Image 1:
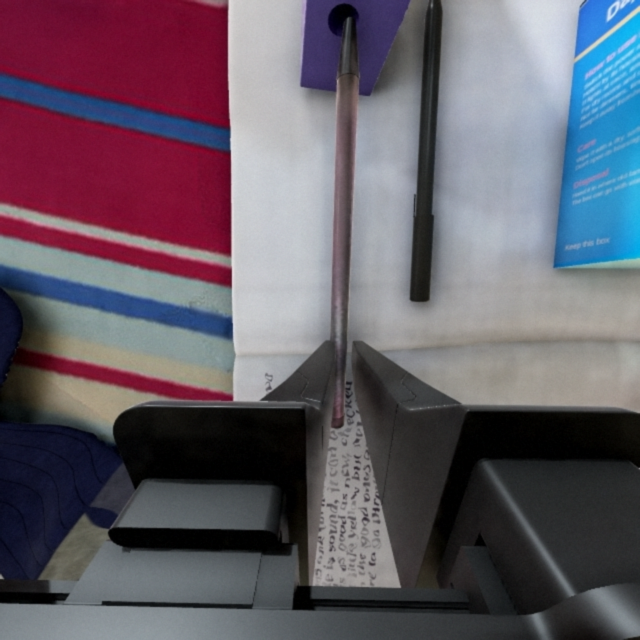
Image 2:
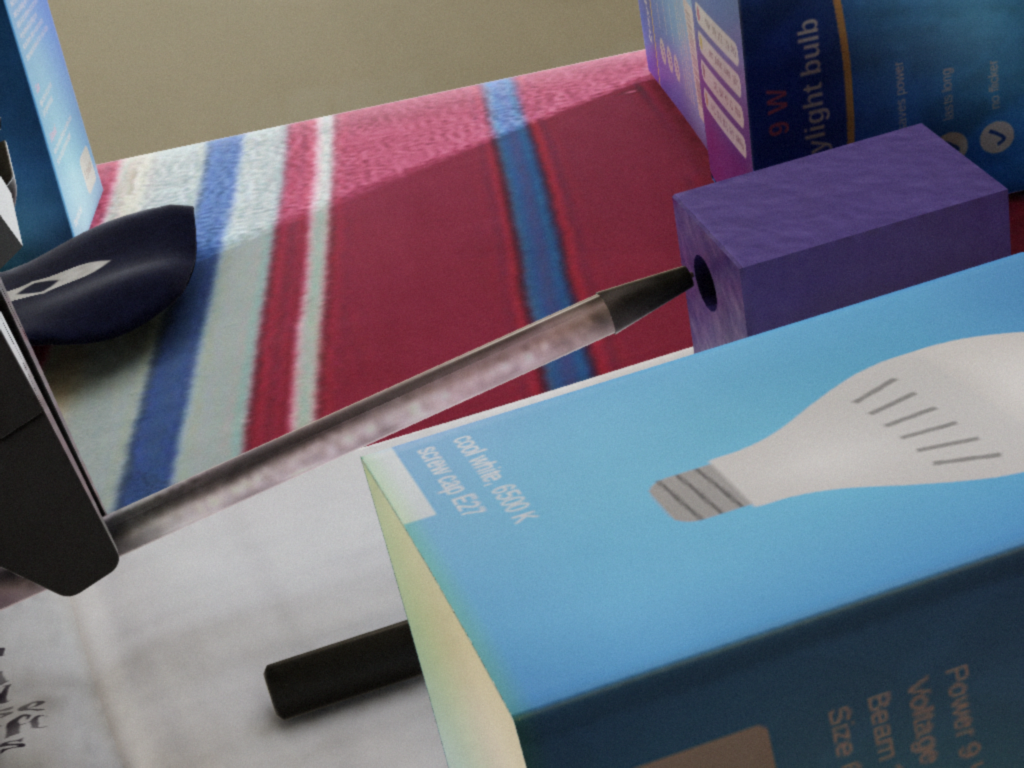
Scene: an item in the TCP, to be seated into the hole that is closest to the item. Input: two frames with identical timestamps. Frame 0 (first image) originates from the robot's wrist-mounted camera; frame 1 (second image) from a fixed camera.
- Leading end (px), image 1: [350, 18]
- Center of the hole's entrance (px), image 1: [343, 21]
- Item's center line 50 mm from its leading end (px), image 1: [344, 187]
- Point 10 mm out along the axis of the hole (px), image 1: [342, 53]
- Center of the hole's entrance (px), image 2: [705, 283]
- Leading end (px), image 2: [693, 273]
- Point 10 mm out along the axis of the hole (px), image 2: [652, 299]
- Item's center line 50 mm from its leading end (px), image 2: [432, 392]
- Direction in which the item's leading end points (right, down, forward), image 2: [0.90, -0.41, 0.12]
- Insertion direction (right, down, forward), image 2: [0.94, -0.28, 0.16]
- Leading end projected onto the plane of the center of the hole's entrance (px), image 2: [706, 269]
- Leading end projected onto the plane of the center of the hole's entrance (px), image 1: [350, 10]
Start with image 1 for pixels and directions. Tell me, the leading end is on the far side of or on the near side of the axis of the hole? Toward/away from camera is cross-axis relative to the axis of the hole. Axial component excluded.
Near side
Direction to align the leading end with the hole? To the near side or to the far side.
Far side
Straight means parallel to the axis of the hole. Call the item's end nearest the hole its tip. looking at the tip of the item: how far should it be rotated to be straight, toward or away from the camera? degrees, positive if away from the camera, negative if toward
+8°
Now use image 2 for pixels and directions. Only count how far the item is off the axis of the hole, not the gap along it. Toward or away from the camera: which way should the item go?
Away from the camera
